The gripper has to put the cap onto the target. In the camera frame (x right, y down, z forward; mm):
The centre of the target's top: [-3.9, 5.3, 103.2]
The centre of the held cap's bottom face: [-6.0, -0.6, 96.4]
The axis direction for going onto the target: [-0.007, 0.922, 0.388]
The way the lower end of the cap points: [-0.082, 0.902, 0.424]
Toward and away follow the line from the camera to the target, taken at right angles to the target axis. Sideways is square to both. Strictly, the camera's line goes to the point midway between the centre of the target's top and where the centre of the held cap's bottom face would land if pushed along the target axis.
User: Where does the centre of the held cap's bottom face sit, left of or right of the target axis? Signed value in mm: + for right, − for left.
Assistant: -2.4
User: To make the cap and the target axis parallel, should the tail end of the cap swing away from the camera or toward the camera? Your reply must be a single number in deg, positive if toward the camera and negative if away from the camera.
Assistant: -2.6
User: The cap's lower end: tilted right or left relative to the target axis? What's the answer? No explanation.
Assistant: left
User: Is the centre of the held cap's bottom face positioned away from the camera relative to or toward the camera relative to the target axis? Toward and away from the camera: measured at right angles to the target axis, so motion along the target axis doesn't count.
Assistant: toward
